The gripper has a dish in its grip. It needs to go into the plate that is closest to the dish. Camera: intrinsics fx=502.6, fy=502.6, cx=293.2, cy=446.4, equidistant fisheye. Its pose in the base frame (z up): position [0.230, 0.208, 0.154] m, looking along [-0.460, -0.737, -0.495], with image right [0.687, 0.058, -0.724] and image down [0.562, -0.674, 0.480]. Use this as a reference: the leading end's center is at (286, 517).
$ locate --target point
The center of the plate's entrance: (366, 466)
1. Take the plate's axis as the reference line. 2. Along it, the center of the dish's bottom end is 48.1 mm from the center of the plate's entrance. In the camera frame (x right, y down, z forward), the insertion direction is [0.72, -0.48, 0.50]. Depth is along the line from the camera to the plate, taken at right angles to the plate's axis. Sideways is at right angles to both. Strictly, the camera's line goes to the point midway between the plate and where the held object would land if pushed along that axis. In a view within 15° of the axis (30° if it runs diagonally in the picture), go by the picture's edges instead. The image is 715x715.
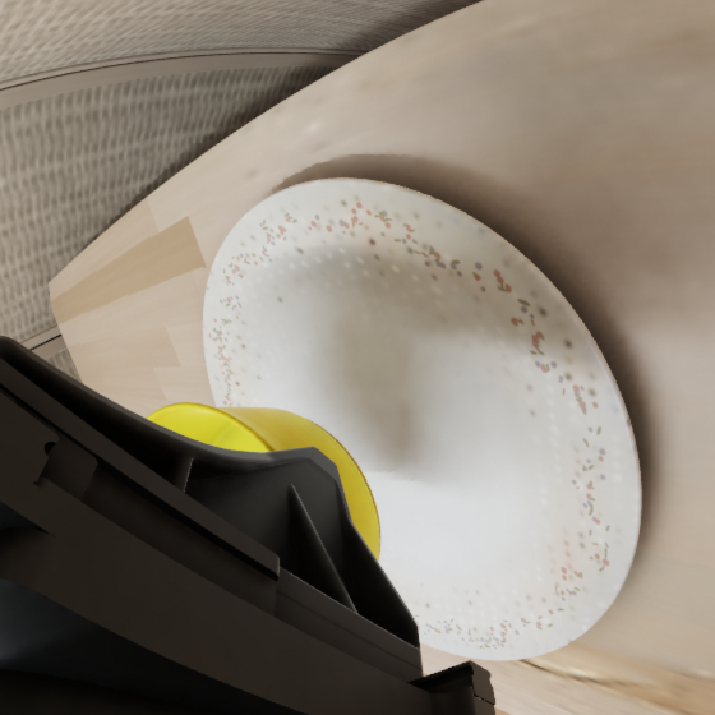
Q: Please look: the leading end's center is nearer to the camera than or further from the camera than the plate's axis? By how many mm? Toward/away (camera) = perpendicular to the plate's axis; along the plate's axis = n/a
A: Further, 2 mm
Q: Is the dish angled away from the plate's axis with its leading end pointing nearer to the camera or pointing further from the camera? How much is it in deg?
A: Further, 21°
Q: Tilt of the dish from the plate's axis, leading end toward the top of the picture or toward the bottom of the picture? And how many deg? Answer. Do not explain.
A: Down, 6°
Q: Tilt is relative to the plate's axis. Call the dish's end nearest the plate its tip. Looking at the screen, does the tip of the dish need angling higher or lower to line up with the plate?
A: Higher
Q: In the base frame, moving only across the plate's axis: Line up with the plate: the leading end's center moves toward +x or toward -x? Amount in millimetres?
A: +x, 4 mm
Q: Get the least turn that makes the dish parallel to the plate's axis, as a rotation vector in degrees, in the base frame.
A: [22, -3, 0]
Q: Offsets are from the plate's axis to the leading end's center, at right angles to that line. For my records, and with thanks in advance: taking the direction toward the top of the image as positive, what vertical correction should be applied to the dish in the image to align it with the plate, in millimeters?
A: -4 mm
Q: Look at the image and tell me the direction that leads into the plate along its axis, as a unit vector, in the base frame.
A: [0.00, 0.00, -1.00]
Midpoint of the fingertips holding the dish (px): (313, 461)
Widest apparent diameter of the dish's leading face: 214 px
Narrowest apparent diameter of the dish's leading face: 154 px
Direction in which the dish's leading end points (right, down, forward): [0.61, -0.23, 0.76]
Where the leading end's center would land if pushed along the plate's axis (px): (360, 461)
